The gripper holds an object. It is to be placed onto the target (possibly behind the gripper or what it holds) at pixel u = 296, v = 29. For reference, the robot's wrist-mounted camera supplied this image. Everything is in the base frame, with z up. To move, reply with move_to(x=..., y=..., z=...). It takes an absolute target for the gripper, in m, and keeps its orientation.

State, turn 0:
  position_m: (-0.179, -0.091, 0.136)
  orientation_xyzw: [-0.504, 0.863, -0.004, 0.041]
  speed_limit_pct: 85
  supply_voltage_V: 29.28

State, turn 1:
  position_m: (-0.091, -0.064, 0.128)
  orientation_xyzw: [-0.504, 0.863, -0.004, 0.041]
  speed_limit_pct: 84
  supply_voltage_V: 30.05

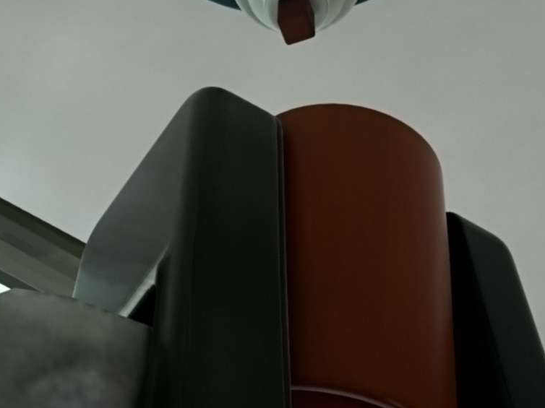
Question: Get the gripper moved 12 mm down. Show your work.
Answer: Now at (-0.091, -0.064, 0.128)
Move by (0.000, 0.000, -0.012)
x: -0.091 + 0.000 = -0.091
y: -0.064 + 0.000 = -0.064
z: 0.128 - 0.012 = 0.116
Final answer: move_to(x=-0.091, y=-0.064, z=0.116)
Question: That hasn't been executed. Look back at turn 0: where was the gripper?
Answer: (-0.179, -0.091, 0.136)
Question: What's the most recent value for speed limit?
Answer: 84%
